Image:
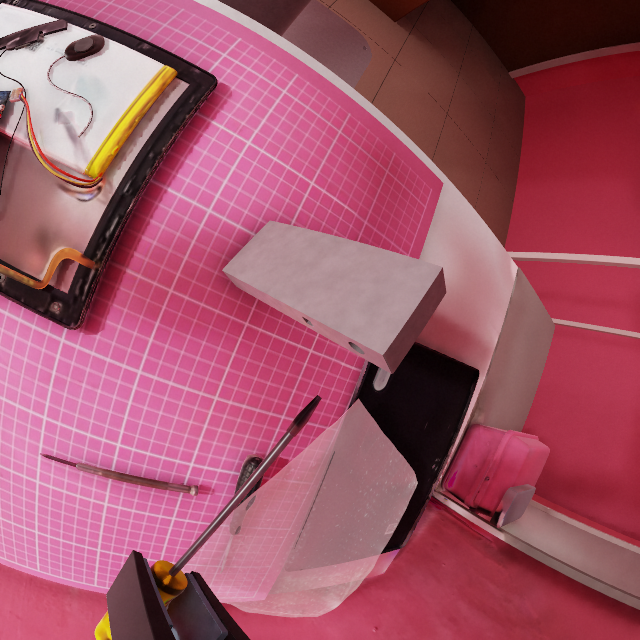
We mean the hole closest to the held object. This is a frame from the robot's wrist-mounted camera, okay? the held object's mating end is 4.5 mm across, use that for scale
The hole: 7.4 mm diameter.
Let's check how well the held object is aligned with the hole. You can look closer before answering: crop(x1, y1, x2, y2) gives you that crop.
crop(230, 310, 390, 470)
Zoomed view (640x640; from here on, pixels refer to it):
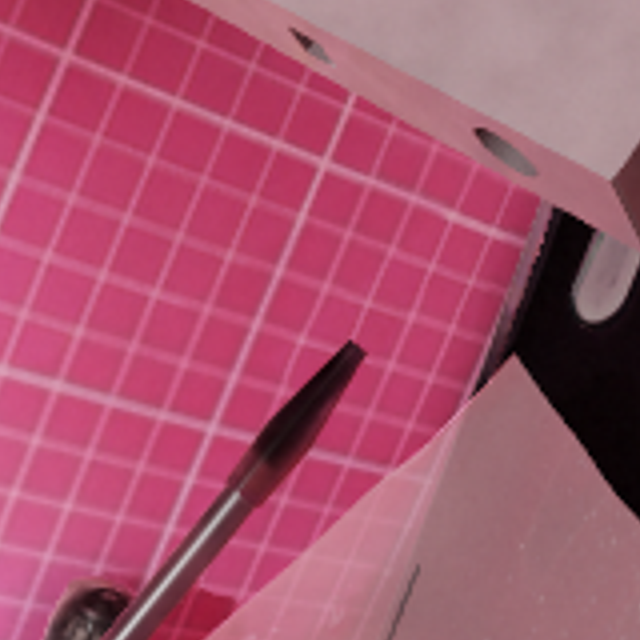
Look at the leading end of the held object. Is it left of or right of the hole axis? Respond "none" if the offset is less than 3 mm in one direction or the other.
none
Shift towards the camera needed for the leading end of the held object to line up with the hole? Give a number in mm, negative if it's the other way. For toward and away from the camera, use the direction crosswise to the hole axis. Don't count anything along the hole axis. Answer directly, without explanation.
-2.8
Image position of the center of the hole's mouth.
[505, 153]
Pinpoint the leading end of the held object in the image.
[358, 346]
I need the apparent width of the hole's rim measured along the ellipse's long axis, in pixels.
79
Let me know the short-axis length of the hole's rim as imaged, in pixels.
19
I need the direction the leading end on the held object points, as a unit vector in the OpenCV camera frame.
[0.60, -0.76, 0.23]
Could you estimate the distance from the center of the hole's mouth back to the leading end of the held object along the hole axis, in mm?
22.7
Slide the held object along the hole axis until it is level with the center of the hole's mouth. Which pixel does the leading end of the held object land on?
[511, 147]
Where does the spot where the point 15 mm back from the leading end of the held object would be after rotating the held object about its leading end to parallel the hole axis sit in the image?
[252, 478]
